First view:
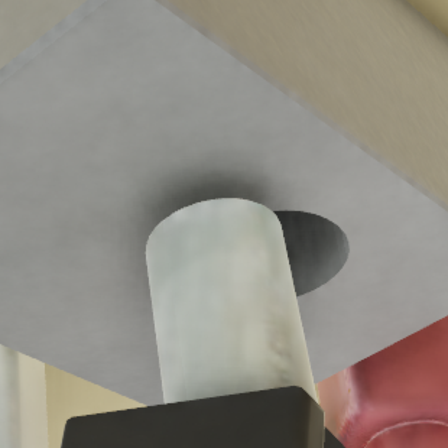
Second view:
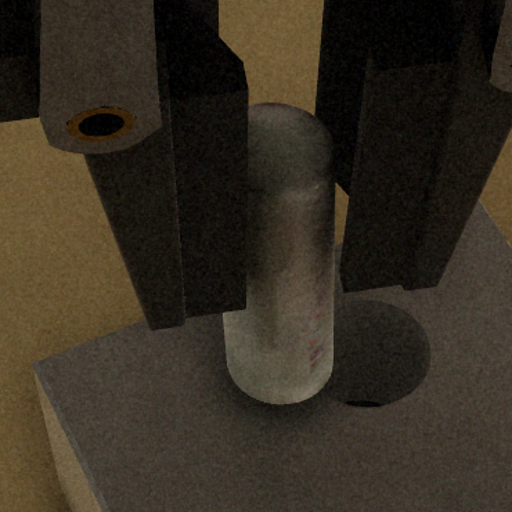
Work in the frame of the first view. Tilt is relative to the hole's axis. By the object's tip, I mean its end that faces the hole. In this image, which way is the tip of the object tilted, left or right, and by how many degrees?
Left, 2 degrees
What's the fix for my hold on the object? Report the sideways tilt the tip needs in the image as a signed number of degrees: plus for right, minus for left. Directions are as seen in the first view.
2°
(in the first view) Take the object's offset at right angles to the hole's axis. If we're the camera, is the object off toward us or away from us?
toward us
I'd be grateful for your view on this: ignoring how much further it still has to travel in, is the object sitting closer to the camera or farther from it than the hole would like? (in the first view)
closer
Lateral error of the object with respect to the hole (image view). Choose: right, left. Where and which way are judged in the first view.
Left
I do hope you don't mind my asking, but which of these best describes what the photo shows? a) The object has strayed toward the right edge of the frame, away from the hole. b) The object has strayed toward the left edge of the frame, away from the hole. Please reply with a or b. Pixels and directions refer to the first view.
b
